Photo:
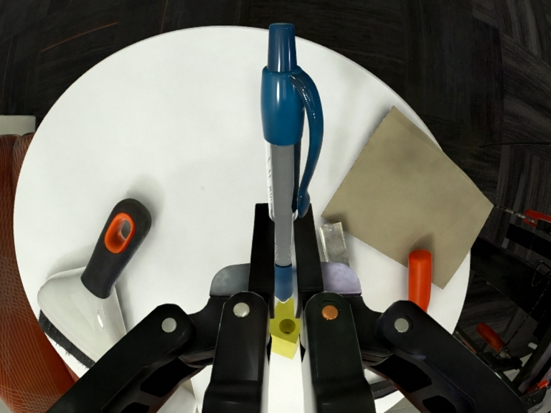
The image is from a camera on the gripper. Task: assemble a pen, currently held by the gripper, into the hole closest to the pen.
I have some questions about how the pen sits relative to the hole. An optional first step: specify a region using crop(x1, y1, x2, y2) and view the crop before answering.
crop(210, 230, 330, 350)
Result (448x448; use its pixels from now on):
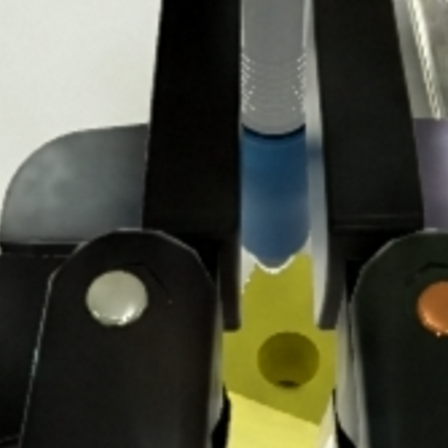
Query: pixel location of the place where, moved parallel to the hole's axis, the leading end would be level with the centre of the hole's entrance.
(271, 341)
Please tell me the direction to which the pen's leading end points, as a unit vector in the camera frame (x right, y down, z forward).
[0.02, 0.66, 0.75]
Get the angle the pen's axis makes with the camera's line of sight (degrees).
21°
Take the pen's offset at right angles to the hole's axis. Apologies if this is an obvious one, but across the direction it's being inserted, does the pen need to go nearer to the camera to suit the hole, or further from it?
nearer
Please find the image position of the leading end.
(272, 262)
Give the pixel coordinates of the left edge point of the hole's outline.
(256, 358)
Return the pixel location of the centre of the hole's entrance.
(288, 359)
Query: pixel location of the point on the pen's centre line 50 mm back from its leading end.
(275, 115)
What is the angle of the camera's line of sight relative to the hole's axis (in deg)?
22°
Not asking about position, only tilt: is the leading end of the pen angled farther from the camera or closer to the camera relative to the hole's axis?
Farther
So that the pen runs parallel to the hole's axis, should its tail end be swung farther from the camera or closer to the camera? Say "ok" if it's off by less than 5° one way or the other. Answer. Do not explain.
Farther
